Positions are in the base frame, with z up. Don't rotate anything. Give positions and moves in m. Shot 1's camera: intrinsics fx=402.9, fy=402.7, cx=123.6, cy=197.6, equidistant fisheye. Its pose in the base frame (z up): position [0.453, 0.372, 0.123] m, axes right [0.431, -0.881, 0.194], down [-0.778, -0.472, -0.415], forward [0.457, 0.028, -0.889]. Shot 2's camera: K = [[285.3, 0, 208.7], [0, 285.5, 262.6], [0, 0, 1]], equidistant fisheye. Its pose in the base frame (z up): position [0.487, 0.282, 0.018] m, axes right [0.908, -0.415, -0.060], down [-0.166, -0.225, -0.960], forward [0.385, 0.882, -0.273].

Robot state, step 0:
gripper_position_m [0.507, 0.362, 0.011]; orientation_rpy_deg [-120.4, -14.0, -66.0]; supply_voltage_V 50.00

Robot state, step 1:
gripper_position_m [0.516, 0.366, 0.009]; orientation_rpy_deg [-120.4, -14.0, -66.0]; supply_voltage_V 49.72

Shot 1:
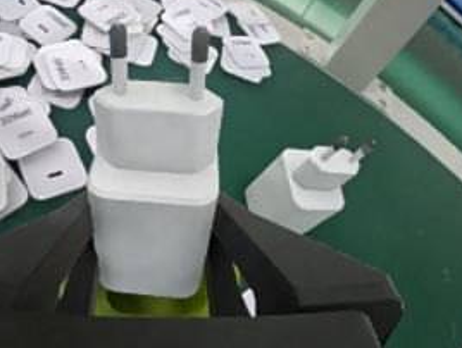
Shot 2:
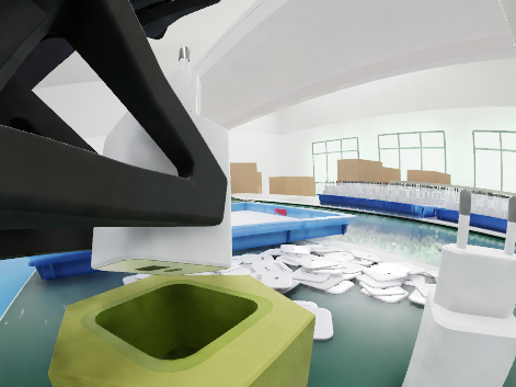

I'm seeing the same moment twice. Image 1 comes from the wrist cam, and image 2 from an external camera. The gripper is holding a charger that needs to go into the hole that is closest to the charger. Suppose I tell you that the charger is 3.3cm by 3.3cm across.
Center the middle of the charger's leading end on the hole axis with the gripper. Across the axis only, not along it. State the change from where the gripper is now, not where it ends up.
[0.002, -0.005, 0.000]

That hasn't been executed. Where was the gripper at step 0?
[0.507, 0.362, 0.011]
